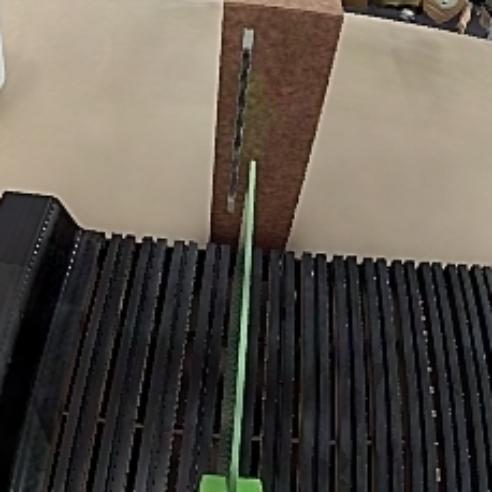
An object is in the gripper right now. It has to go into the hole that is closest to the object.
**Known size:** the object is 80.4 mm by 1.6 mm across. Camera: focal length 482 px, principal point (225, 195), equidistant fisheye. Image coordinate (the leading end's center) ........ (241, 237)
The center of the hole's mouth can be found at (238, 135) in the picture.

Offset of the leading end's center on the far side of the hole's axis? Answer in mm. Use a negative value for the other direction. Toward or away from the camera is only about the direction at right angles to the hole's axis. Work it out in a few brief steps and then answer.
Leading end at (241, 237), hole at (238, 135)
Gap along the axis ≈ 33.2 mm
Pushed straight in, it lands at (246, 174)
Its miss has a component of 38.3 px further from the camera
Scale that way ≈ 1.73 px/mm
Offset = 38.3 / 1.73 = 22.1 mm
Answer: +22.1
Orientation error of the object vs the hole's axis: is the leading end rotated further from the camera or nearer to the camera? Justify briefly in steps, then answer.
If it were straight, the object would be seen about 54° from end-on
It's seen about 51° from end-on
Its tail end leans 54 - 51 = 3° nearer to the camera, so its leading end points further from the camera
Answer: Further
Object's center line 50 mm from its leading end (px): (233, 356)
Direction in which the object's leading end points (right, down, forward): [0.07, -0.72, 0.69]
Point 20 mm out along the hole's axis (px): (234, 172)
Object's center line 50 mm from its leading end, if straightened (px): (231, 359)
